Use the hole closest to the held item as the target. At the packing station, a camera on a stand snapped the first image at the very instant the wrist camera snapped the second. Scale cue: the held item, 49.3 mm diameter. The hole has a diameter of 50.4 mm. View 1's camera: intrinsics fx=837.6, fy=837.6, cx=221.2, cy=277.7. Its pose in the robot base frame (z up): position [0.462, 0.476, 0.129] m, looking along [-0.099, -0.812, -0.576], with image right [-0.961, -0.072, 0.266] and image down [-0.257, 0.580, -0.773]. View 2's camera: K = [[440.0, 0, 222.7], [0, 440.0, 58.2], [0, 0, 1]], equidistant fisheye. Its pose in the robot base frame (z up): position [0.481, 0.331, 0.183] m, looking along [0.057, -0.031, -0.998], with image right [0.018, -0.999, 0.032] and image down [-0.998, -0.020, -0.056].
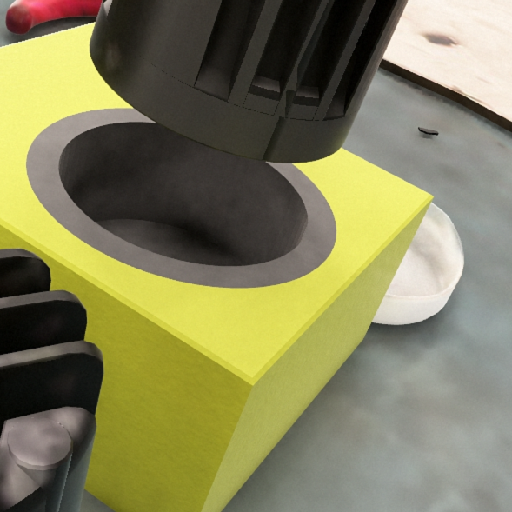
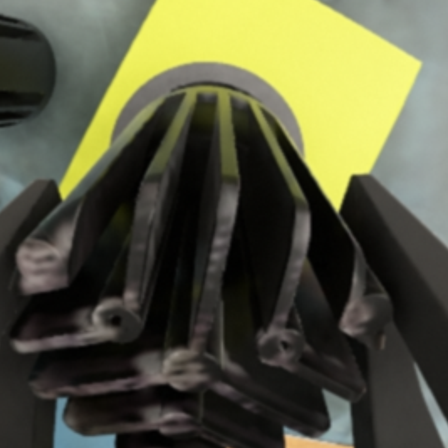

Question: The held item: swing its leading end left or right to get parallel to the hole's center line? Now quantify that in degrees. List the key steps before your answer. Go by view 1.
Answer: Leading end at (221, 85)
10 mm back along its center line: (240, 35)
If it were straight, that would be at (236, 33)
The difference has a component of 4.1 px right
At about 5.71 px/mm, that's 4.1 / 5.71 = 0.7 mm
Its tail end leans asin(0.7 / 10) = 4° that way, so its leading end points left
Answer: right, 4°

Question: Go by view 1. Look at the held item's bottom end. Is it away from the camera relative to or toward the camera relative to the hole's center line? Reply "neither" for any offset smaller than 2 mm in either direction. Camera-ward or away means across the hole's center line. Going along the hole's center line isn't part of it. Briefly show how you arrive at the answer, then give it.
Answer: Leading end at (221, 85), hole at (186, 186)
Gap along the axis ≈ 22.4 mm
Pushed straight in, it lands at (191, 188)
Its miss has a component of 0.1 px toward the camera
Scale that way ≈ 2.53 px/mm
Offset = 0.1 / 2.53 = 0.0 mm
Answer: neither

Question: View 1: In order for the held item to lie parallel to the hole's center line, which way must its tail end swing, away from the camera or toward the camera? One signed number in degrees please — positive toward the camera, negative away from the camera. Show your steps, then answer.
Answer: Leading end at (221, 85)
10 mm back along its center line: (240, 35)
If it were straight, that would be at (236, 33)
The difference has a component of 0.2 px toward the camera
At about 1.97 px/mm, that's 0.2 / 1.97 = 0.1 mm
Its tail end leans asin(0.1 / 10) = 1° that way, so its leading end points away from the camera
Answer: -1

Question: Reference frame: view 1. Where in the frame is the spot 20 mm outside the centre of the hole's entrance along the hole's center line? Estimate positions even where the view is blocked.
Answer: (213, 95)

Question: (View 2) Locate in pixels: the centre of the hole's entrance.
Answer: (206, 160)

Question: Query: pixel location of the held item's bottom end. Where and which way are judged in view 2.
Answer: (206, 178)

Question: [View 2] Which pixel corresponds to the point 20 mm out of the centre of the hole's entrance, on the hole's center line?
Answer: (206, 173)

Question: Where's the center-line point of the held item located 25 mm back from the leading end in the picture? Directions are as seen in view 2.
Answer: (203, 212)

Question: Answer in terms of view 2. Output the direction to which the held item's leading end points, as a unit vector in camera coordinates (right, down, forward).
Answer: [-0.02, -0.02, 1.00]

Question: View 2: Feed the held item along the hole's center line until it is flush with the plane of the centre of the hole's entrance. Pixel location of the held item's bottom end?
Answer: (206, 163)

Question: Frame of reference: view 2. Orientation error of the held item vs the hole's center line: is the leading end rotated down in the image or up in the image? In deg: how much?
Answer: up, 4°

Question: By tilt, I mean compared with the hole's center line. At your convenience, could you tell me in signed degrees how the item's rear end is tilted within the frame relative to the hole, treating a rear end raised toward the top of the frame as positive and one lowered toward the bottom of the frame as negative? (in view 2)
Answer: -4°
